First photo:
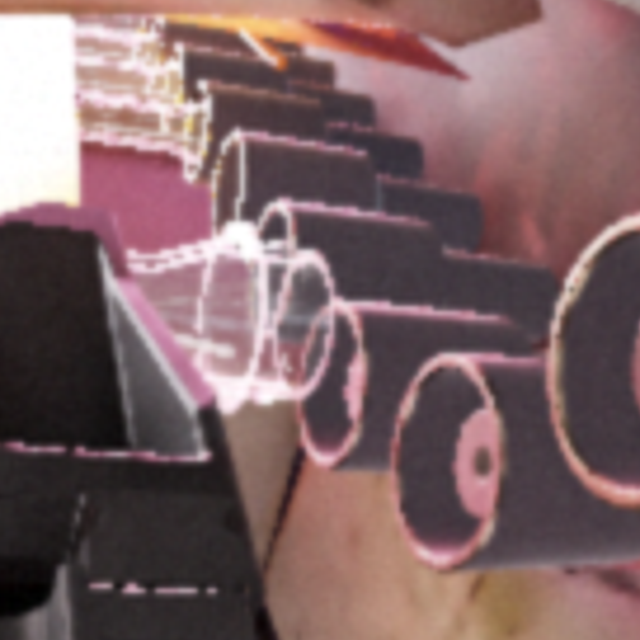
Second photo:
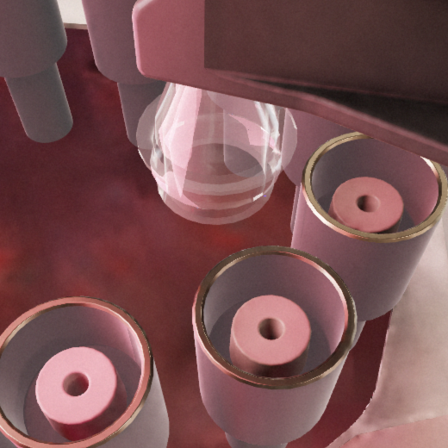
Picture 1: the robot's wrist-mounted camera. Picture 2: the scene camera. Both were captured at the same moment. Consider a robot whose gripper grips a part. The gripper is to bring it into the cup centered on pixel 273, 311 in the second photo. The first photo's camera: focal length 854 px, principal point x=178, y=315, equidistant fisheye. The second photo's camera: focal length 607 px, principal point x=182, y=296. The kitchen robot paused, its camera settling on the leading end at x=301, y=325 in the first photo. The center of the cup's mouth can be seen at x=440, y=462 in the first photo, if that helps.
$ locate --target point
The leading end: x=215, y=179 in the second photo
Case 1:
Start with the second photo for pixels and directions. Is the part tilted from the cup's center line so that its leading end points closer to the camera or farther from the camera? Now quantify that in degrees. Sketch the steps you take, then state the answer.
If it were straight, the part would be seen about 41° from end-on
It's seen about 43° from end-on
Its back end leans 43 - 41 = 2° farther from the camera, so its leading end points closer to the camera
Final answer: 2° closer
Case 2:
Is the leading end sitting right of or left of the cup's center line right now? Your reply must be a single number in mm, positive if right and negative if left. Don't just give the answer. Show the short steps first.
Leading end at x=215, y=179, cup at x=273, y=311
Gap along the axis ≈ 27.6 mm
Pushed straight in, it lands at x=216, y=251
Its miss has a component of 59.5 px left
Scale that way ≈ 4.08 px/mm
Offset = 59.5 / 4.08 = 14.6 mm
Final answer: -14.6
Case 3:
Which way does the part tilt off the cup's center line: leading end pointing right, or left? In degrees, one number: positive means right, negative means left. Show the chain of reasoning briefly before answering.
Leading end at x=215, y=179
20 mm back along its center line: x=217, y=105
If it were straight, that would be at x=213, y=107
The difference has a component of 3.7 px right
At about 5.34 px/mm, that's 3.7 / 5.34 = 0.7 mm
Its back end leans asin(0.7 / 20) = 2° that way, so its leading end points left
Final answer: -2
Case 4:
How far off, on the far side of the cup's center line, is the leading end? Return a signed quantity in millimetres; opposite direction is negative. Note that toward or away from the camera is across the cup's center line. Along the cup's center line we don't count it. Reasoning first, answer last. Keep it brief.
The second photo: leading end at x=215, y=179, cup at x=273, y=311
The first photo: leading end at x=301, y=325, cup at x=440, y=462
Let g be the gap along the axis, d the offset away from the second photo's camera, and s the offset to the right in the second photo
s ≈ -14.6 mm
In the second photo it looks 26.5 mm out along the axis: 0.48 g + 0.87 d + 0.09 s = 26.5
In the first photo it looks 23.8 mm out along the axis: 0.86 g - 0.34 d - 0.37 s = 23.8
Solving: g = 27.9 mm, d = 16.6 mm
Final answer: 16.6
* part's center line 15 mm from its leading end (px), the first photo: x=216, y=316
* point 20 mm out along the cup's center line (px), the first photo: x=337, y=459
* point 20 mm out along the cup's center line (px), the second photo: x=279, y=265
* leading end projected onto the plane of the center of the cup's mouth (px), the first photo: x=444, y=338
